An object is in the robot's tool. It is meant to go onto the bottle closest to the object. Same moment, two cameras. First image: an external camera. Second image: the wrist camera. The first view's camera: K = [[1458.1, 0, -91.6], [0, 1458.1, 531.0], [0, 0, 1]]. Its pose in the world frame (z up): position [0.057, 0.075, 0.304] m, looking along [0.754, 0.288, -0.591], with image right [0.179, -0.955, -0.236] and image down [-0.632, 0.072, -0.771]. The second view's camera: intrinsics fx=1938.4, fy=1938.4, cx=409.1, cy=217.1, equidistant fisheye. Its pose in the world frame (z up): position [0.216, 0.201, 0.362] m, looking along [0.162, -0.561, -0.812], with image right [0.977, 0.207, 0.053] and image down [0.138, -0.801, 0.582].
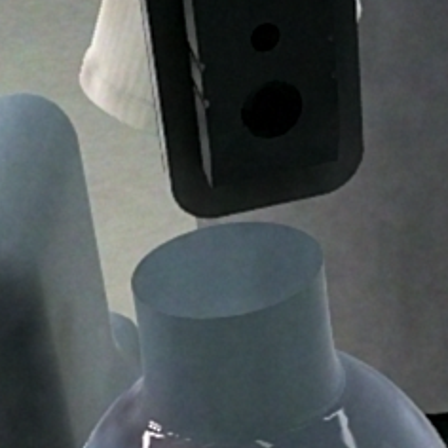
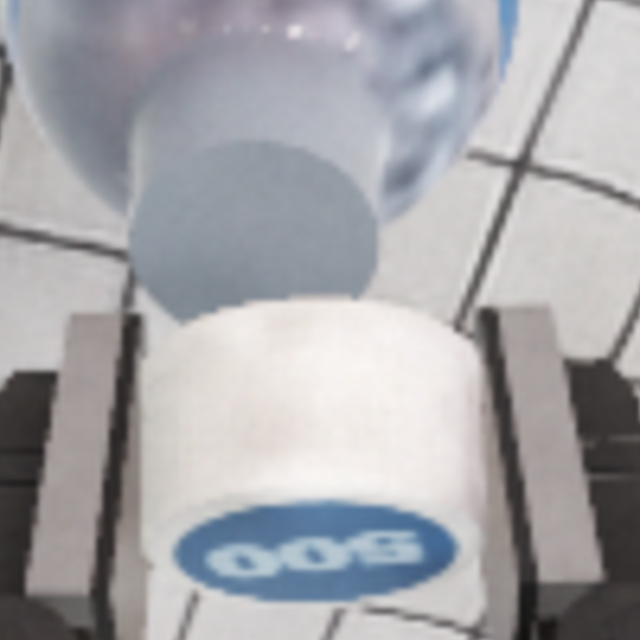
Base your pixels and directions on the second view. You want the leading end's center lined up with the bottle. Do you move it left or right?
Left
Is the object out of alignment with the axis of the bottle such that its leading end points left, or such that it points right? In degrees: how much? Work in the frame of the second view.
Left, 1°
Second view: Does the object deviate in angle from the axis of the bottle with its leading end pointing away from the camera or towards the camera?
Towards
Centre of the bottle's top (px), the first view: (225, 267)
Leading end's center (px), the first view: (199, 106)
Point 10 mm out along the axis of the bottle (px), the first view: (217, 199)
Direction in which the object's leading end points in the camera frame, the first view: [-0.17, 0.79, 0.59]
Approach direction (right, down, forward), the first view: [0.24, 0.77, 0.59]
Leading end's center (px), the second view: (311, 379)
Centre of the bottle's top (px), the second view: (254, 246)
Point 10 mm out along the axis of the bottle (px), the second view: (253, 308)
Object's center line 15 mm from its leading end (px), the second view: (315, 533)
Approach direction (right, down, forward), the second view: [-0.05, -0.58, 0.81]
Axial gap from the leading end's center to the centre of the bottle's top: 21 mm
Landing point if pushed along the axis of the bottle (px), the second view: (308, 244)
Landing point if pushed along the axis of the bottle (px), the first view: (217, 249)
